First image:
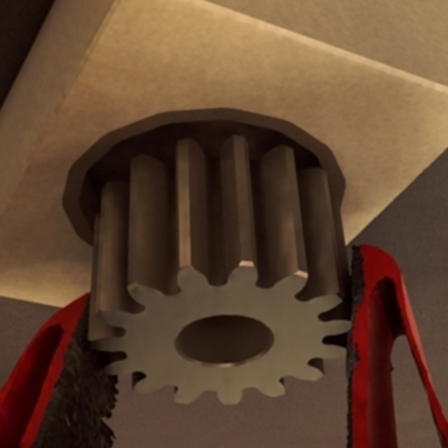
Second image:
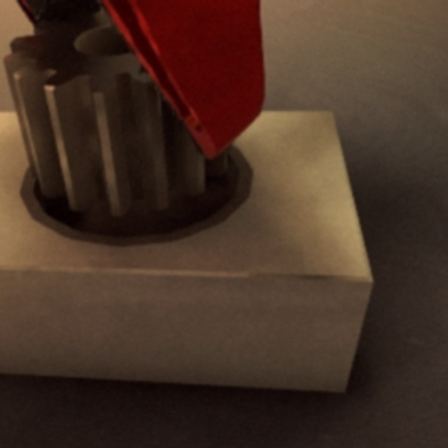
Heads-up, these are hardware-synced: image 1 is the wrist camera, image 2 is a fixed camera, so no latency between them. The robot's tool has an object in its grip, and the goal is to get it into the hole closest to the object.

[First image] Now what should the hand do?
Tilt the object's tail end 3 deg away from the camera, pivoting on its leading end. Shift the object 2.0 mm left. Then slide it straight in.
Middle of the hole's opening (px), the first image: (205, 201)
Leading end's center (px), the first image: (218, 216)
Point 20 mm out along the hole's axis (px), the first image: (210, 299)
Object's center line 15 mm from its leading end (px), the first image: (221, 287)
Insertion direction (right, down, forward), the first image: [-0.09, -0.79, 0.61]
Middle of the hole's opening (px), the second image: (135, 176)
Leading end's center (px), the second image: (131, 158)
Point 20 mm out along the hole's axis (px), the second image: (129, 85)
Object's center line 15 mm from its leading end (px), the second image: (122, 91)
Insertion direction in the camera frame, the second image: [0.06, 0.74, 0.67]
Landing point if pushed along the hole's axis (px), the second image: (132, 171)
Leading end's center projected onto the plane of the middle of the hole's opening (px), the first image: (217, 200)
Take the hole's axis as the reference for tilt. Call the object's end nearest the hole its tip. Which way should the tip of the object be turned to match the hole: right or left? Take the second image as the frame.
Left
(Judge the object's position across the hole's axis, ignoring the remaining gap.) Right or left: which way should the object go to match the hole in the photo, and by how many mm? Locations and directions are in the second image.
Right, 0.8 mm
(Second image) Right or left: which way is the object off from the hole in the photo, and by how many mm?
Left, 0.8 mm
